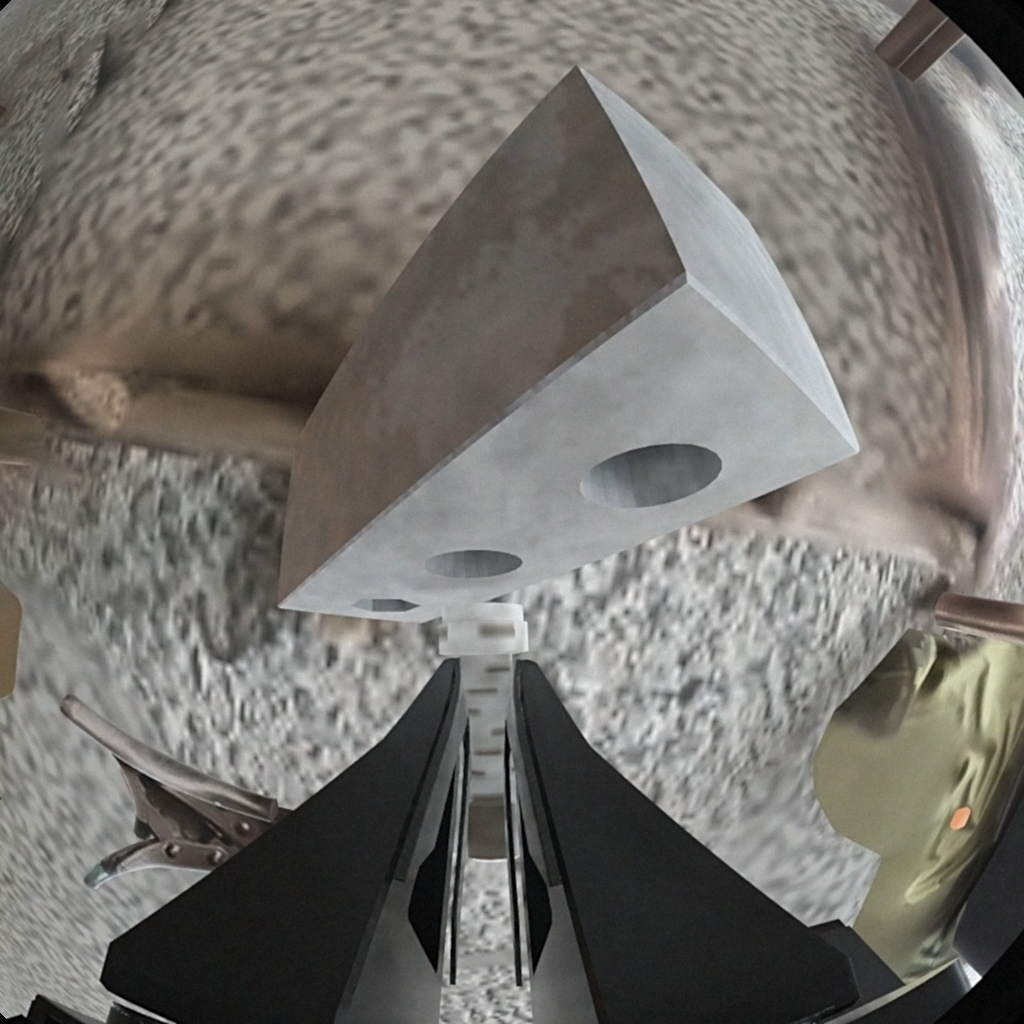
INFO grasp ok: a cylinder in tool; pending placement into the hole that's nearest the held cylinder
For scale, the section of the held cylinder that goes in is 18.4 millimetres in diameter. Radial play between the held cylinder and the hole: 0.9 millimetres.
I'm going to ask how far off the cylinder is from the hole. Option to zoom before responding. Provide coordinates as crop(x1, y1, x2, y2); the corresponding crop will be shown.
crop(250, 480, 700, 930)
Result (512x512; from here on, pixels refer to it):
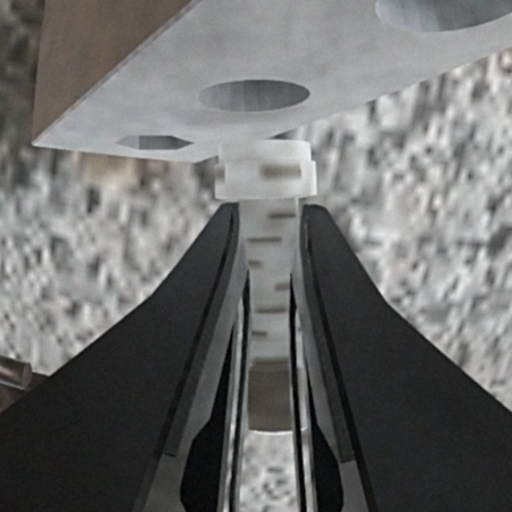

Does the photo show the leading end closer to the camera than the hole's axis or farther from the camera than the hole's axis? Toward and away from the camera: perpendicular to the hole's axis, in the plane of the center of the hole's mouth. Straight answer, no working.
Farther

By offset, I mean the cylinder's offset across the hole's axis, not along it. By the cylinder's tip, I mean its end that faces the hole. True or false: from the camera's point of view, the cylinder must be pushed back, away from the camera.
False

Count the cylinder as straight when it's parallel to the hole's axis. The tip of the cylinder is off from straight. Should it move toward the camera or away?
away

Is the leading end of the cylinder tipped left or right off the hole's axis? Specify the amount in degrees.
0°

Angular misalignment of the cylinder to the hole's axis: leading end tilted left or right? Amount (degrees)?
0°
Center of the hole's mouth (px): (253, 97)
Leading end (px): (264, 143)
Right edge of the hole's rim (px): (310, 94)
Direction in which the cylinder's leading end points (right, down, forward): [-0.05, -0.95, 0.31]
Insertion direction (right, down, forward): [-0.06, -0.92, 0.38]
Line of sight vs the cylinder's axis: 83°
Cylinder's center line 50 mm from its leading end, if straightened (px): (279, 410)
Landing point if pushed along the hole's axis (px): (262, 106)
